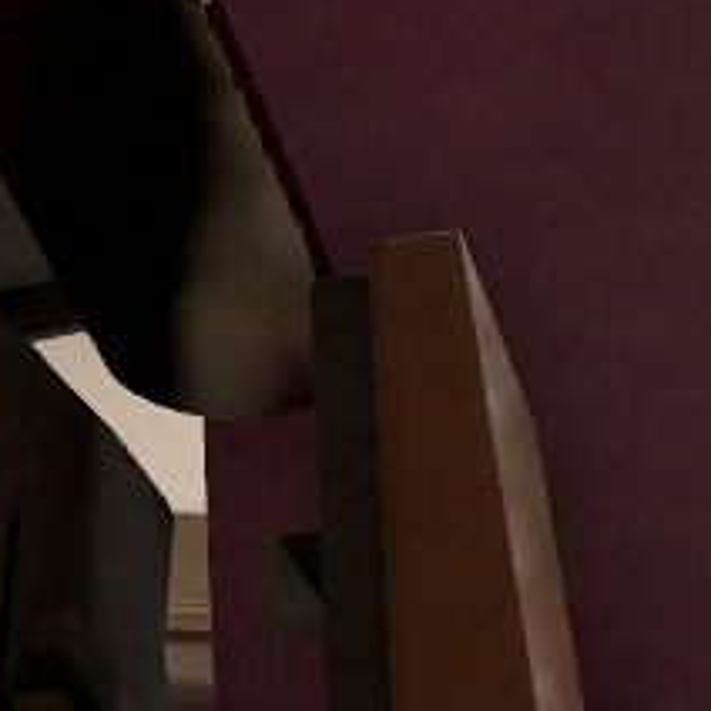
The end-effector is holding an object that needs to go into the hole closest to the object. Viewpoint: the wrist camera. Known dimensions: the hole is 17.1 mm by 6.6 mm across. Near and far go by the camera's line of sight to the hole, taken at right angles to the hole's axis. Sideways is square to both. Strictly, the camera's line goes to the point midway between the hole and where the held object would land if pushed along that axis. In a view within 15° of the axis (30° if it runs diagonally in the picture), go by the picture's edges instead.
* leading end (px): (257, 401)
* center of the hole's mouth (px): (413, 567)
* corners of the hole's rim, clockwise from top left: (276, 535), (543, 497), (555, 600), (282, 637)
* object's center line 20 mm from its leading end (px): (160, 199)
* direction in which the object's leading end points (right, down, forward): [0.18, 0.59, 0.79]
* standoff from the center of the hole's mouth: 32 mm
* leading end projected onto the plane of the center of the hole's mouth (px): (377, 593)
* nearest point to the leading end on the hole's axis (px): (301, 370)
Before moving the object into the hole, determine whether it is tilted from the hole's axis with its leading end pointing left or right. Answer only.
left
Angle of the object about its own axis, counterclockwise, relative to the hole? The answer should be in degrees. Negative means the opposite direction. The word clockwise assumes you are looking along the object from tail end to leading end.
-4
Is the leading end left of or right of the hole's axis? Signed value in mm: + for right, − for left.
-3
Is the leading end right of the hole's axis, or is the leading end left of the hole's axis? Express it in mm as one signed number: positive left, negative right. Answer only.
3
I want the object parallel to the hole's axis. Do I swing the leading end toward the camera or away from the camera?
away
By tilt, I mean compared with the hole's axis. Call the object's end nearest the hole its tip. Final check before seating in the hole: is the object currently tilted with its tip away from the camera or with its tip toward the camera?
It is tilted with its tip 5° toward the camera.
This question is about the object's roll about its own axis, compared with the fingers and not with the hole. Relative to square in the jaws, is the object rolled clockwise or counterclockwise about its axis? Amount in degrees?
3 degrees clockwise
